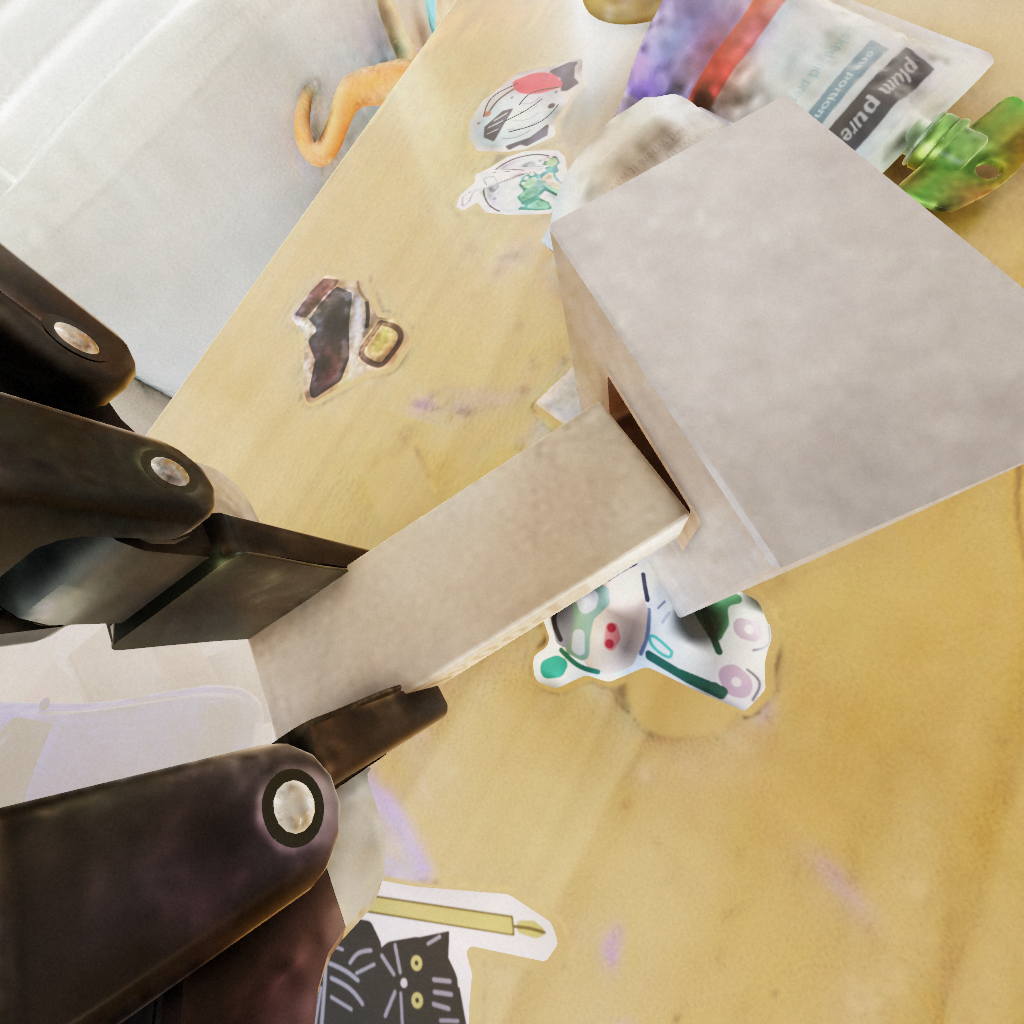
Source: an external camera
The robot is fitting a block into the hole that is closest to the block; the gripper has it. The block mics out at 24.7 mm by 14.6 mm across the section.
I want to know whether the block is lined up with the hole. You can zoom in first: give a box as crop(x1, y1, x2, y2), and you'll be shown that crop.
crop(230, 180, 850, 800)
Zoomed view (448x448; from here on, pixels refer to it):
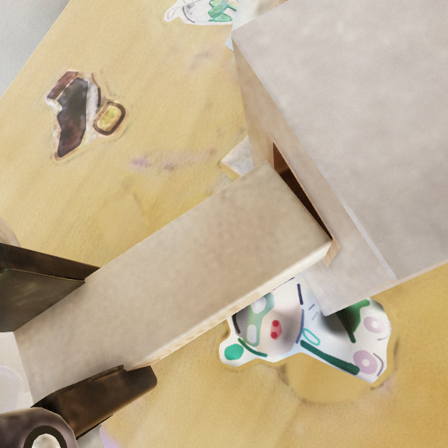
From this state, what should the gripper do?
Swing the block's rear end 7.1 degrees toward the top of the picture, pivoting on its leading end. Move the block 1 mm toward the top of the picture and 2 mm to the far side. Then push it straight in.
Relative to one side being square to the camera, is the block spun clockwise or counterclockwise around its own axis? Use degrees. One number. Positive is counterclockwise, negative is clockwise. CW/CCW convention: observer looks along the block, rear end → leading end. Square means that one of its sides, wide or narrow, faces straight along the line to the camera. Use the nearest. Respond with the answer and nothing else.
17.0
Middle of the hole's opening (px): (298, 201)
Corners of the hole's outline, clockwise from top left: (272, 140), (333, 238), (323, 258), (274, 175)
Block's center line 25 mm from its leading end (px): (210, 264)
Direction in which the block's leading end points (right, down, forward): [0.84, -0.54, -0.06]
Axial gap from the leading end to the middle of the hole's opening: 2 mm
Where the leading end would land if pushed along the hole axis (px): (303, 206)
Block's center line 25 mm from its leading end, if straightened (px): (204, 253)
